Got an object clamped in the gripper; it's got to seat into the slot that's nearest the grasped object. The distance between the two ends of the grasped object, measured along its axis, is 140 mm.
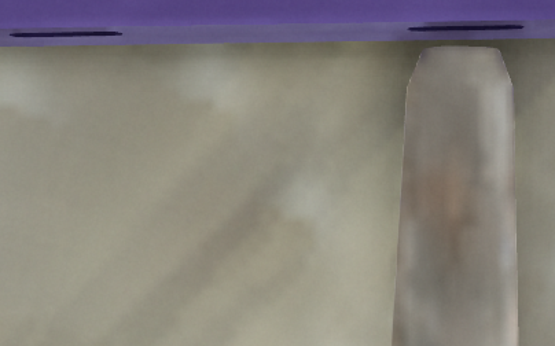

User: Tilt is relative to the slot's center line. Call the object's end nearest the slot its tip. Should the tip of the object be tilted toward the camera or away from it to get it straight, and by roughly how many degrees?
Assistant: Toward the camera, 11°
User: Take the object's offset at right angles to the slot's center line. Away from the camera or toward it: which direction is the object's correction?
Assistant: Away from the camera.
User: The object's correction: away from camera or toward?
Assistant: Away from the camera.
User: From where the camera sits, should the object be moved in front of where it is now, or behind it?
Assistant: behind
